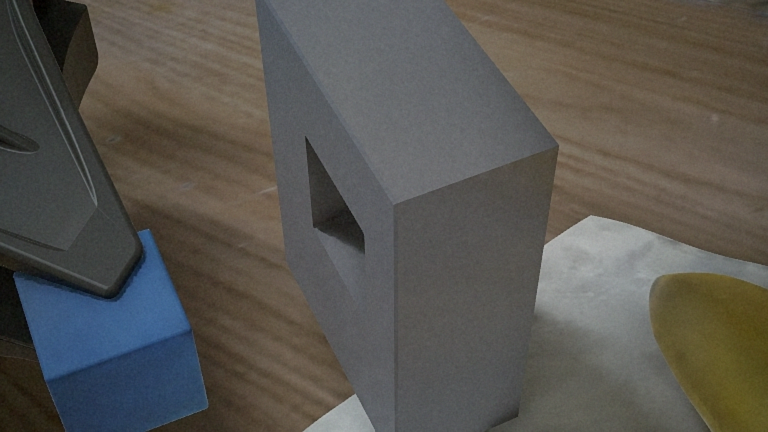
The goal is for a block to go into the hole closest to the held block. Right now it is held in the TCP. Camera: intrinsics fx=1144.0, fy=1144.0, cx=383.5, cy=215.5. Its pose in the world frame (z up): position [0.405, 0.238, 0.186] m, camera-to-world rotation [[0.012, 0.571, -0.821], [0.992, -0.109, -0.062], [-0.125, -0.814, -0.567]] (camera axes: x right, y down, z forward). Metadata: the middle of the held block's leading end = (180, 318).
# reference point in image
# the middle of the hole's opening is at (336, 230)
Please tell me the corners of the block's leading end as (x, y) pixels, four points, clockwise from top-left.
(149, 226), (192, 329), (209, 408), (169, 309)

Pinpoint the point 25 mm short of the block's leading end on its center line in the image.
(47, 364)

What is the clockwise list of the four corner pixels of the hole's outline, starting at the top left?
(304, 134), (364, 234), (367, 324), (313, 227)

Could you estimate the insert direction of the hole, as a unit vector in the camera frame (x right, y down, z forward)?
[0.91, -0.33, 0.27]

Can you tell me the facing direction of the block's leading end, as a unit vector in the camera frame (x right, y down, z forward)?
[0.91, -0.31, 0.27]

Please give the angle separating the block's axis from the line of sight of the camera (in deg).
85.4°

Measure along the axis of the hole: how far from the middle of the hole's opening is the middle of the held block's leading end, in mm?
34.2 mm

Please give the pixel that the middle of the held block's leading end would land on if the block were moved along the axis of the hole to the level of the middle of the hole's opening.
(347, 257)

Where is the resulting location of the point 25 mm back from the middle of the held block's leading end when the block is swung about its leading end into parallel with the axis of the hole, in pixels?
(48, 366)

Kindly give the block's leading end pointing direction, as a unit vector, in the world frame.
[-0.39, 0.92, -0.01]

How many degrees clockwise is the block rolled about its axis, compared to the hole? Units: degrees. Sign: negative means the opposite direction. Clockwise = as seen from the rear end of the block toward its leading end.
-0.3

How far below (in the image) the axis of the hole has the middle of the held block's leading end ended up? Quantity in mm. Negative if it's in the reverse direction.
5.6

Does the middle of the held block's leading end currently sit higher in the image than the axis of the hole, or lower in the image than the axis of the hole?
Lower

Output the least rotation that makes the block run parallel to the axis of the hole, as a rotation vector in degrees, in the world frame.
[1, 0, 0]

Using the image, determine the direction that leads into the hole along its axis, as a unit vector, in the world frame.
[-0.40, 0.92, 0.00]

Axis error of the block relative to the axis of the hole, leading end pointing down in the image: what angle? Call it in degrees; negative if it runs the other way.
0.9

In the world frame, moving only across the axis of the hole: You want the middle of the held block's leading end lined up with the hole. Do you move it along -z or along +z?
+z
